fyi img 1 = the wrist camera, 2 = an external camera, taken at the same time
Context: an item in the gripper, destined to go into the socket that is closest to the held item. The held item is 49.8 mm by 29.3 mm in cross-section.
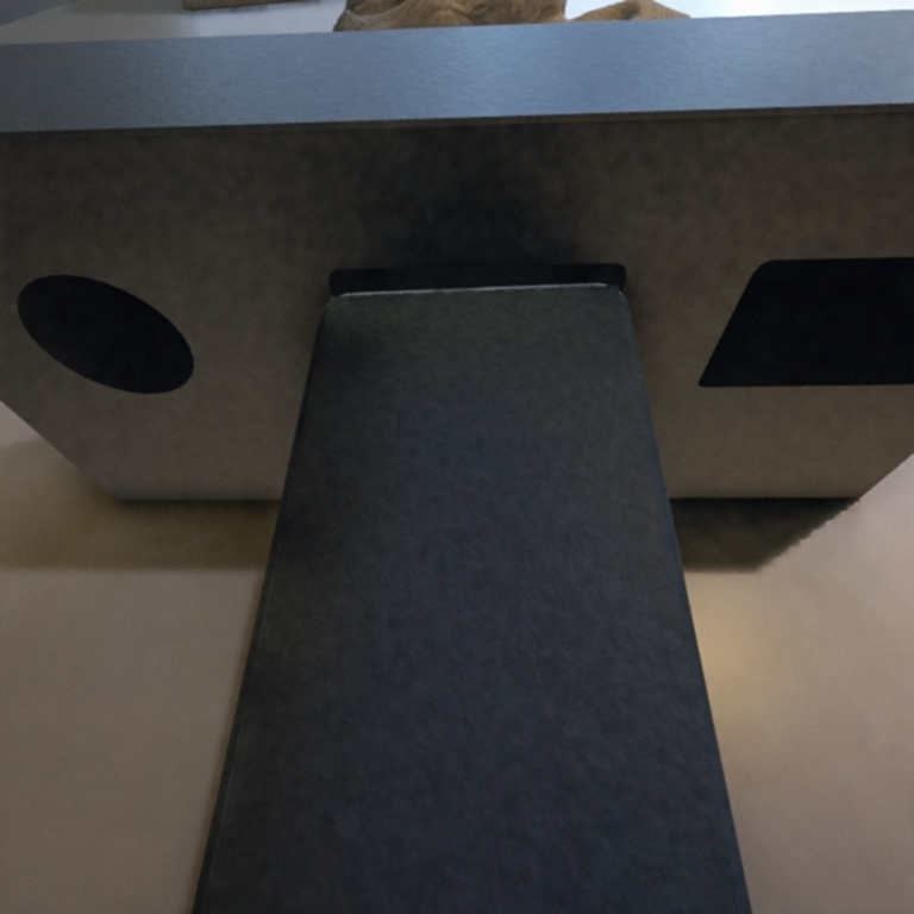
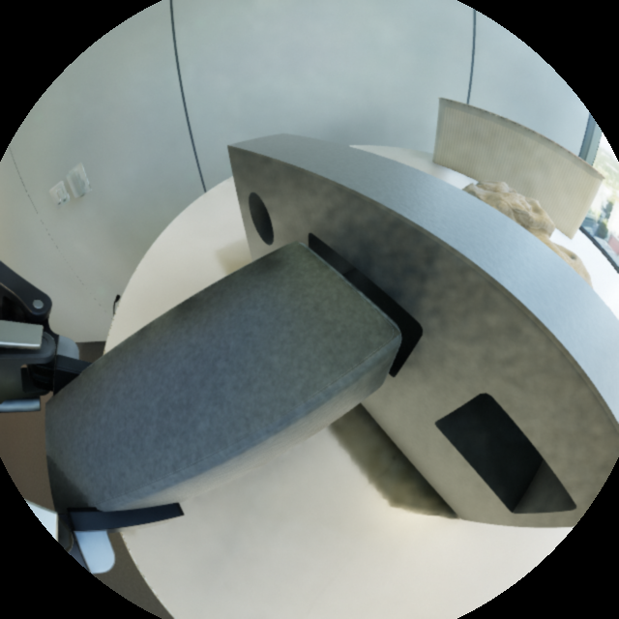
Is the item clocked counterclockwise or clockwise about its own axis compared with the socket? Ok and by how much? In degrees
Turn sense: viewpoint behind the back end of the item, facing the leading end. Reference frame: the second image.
2° counterclockwise
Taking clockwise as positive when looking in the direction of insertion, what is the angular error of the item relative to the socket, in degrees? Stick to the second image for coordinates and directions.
-2°
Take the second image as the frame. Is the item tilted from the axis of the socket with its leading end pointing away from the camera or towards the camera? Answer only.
Towards
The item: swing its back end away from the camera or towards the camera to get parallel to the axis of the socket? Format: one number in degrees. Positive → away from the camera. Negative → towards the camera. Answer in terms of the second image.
-5
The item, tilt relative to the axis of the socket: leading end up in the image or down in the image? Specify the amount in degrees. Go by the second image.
2° up
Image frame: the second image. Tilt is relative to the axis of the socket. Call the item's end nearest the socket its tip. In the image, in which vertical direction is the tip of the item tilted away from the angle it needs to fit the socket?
Up
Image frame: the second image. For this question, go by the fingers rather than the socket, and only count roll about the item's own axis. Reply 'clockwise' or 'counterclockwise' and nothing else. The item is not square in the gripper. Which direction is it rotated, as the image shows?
counterclockwise
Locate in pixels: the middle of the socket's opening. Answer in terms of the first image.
(476, 335)
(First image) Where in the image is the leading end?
(476, 343)
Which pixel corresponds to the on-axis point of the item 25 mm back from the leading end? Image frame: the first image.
(475, 459)
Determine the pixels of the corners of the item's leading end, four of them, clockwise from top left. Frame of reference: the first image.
(335, 287), (616, 277), (588, 388), (371, 393)
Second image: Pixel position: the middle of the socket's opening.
(352, 303)
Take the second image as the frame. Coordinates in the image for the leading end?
(347, 306)
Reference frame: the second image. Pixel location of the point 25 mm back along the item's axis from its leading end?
(280, 348)
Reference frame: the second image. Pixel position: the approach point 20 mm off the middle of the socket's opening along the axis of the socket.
(300, 333)
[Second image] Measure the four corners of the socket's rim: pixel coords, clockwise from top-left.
(307, 230), (425, 329), (393, 379), (310, 290)
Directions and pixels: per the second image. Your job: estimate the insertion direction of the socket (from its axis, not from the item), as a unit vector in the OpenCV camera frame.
[0.83, -0.45, 0.33]
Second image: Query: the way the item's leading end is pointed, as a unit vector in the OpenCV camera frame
[0.83, -0.50, 0.25]
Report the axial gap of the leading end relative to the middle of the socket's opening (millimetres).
2.2
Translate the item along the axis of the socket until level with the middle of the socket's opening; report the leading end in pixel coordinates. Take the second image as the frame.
(352, 303)
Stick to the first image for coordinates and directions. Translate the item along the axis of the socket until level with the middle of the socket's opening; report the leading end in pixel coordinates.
(476, 335)
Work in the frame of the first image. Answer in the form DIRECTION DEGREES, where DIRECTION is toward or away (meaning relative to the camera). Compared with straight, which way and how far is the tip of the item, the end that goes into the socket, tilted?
toward 5
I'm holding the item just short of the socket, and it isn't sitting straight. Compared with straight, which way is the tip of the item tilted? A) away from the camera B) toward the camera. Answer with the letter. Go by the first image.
B
